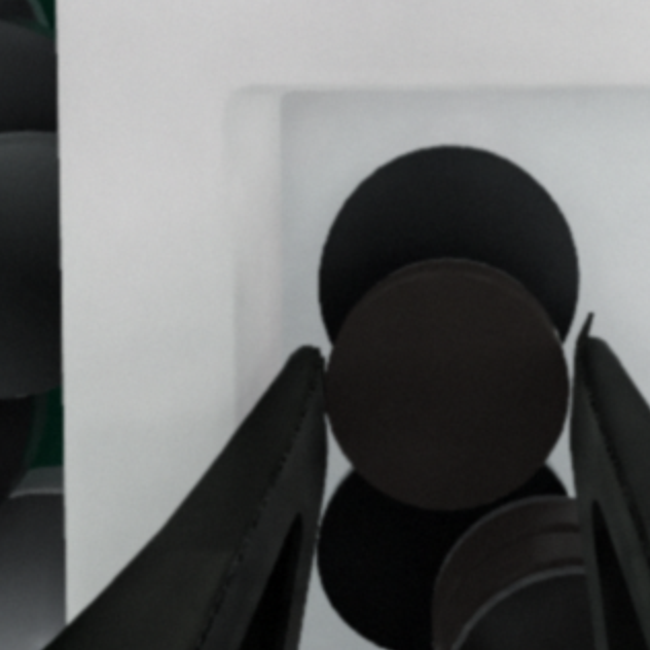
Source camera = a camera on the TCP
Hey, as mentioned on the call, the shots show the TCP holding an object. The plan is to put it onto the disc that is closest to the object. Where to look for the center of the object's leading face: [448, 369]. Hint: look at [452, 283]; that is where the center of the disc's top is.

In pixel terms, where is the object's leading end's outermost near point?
[431, 259]

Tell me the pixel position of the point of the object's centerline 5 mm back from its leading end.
[447, 385]

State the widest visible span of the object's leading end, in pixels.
226

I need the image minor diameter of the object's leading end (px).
219

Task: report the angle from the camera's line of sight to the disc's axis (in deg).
19

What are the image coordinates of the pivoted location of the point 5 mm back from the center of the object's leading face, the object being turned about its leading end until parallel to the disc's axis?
[450, 385]

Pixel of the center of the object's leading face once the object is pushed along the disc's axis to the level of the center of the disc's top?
[447, 362]

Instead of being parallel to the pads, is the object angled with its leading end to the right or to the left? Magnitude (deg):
0 degrees

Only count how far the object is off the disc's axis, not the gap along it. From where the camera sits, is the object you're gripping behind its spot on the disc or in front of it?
Behind

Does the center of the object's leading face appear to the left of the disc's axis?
yes

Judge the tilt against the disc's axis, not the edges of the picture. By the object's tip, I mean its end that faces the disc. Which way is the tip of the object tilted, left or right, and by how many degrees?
Right, 5 degrees

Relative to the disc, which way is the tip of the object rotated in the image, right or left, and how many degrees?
Right, 5 degrees
